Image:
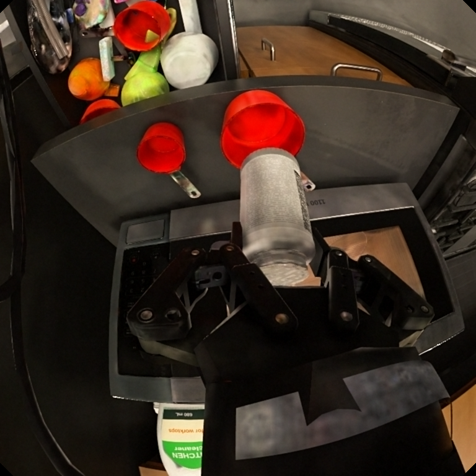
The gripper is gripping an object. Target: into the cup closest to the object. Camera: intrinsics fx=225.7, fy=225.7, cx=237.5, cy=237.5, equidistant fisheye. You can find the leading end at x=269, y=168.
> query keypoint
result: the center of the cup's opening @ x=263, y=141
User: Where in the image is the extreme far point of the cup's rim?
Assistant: x=272, y=169

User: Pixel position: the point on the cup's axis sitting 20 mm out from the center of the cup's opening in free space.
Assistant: x=267, y=152

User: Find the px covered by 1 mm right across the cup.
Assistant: 0.9

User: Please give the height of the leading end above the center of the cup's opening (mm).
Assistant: 48 mm

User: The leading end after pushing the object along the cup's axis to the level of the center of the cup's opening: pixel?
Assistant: x=260, y=138

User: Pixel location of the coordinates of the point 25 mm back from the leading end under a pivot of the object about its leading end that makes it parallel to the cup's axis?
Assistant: x=275, y=189

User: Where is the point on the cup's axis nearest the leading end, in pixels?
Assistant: x=273, y=172

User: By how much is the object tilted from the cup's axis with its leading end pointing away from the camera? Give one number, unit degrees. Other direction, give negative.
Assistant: 4

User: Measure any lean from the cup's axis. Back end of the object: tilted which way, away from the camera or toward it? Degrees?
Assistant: Toward the camera, 4°

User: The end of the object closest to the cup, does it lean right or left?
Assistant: It leans right.

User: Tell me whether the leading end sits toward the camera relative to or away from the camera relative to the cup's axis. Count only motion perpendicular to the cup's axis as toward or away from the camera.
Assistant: toward

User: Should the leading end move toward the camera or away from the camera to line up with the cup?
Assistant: away
